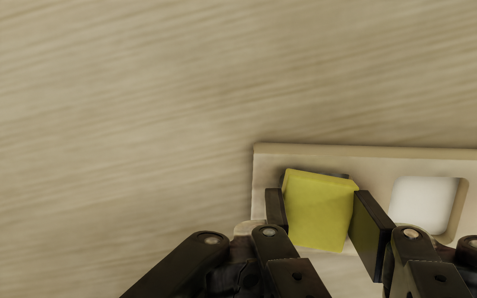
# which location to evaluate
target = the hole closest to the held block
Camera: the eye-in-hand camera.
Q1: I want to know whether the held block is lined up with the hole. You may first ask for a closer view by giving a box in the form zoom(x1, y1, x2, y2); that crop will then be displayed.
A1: zoom(270, 90, 430, 250)
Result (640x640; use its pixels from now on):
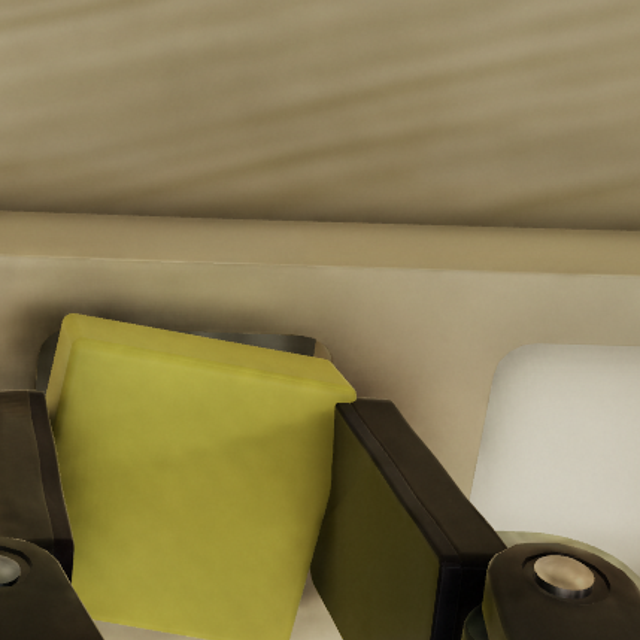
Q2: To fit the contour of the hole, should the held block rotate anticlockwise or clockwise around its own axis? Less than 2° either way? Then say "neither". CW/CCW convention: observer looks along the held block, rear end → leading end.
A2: Anticlockwise
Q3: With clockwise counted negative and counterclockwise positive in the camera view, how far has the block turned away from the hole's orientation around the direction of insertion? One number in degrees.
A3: -9°
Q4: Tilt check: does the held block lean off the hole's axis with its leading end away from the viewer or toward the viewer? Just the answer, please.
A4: Away
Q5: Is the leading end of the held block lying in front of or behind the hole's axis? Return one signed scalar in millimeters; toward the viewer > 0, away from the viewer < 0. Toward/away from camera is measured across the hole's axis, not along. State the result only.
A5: 4.9
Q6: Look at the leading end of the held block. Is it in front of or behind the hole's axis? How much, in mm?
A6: In front, 4.9 mm
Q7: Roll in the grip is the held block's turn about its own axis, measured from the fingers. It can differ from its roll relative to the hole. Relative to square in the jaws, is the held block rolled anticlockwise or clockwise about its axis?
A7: Clockwise
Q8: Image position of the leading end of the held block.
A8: (166, 463)
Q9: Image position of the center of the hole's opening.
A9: (173, 470)
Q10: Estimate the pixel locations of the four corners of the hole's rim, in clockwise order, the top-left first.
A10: (39, 325), (339, 337), (297, 605), (20, 593)
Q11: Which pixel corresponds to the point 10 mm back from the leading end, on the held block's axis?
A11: (182, 499)
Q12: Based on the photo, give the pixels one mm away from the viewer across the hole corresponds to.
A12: 7.4
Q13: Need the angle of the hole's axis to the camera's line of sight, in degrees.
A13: 32°
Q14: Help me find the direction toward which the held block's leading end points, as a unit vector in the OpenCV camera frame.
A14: [0.01, -0.24, 0.97]
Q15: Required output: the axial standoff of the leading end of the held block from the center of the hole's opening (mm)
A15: 6.0 mm
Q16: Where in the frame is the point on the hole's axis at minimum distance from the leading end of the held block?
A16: (180, 498)
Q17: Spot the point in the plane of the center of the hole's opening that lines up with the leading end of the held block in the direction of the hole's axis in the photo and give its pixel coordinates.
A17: (160, 436)
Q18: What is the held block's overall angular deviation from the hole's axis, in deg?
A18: 9°
